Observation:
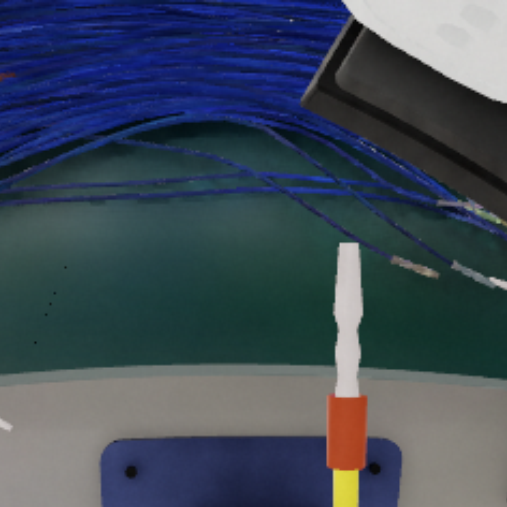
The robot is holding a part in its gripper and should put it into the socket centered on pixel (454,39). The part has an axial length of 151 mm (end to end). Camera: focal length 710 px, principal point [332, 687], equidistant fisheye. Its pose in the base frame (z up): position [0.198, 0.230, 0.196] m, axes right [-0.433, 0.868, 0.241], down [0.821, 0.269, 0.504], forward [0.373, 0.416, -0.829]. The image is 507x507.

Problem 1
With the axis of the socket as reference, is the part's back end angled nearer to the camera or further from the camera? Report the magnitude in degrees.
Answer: further, 5°
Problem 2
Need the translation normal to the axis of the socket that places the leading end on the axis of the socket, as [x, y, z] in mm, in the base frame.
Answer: [0.0, -2.0, 6.6]
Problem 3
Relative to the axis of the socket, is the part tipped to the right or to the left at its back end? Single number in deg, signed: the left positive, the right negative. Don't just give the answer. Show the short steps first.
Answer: Leading end at [349, 243]
10 mm back along its center line: [347, 370]
If it were straight, that would be at [290, 358]
The difference has a component of 56.8 px to the right
At about 13.19 px/mm, that's 56.8 / 13.19 = 4.3 mm
Its back end leans asin(4.3 / 10) = 25° that way, so its leading end points to the left
Answer: -25
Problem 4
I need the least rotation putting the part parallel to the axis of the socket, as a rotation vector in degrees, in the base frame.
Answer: [0, 1, -26]
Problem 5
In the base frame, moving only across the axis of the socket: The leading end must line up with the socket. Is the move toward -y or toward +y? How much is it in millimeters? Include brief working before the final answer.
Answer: Move to the right ≈ -0.7 mm, along [0.00, 0.98, 0.20]
Move further from the camera ≈ -6.9 mm, along [0.00, 0.20, -0.98]
y: -0.7 × 0.98 + -6.9 × 0.2 = -2.1 mm
Answer: -y, 2.1 mm
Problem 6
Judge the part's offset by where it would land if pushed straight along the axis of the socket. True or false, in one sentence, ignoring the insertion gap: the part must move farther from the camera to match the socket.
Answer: False, it must not move farther from the camera.
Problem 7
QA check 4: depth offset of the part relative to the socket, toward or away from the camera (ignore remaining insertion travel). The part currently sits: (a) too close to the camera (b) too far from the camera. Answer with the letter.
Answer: b
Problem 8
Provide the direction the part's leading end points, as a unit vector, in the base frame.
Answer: [-0.90, -0.44, -0.01]
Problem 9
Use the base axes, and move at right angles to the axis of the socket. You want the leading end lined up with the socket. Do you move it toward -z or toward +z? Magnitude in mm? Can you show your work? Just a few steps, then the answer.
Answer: Move to the right ≈ -0.7 mm, along [0.00, 0.98, 0.20]
Move further from the camera ≈ -6.9 mm, along [0.00, 0.20, -0.98]
z: -0.7 × 0.2 + -6.9 × -0.98 = 6.6 mm
Answer: +z, 6.6 mm
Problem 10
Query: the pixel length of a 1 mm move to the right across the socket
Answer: 14.8
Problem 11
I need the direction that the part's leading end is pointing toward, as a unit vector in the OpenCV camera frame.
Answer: [0.01, -0.86, -0.51]
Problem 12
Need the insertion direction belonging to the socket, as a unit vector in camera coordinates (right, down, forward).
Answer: [0.43, -0.82, -0.37]
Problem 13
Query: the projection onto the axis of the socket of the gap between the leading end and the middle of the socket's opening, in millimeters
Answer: 16.2 mm
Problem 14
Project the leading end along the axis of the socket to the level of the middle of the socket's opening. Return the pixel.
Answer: [442, 77]
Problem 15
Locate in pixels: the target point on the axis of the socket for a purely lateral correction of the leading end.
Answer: [348, 222]
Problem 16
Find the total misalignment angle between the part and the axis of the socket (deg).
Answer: 26°
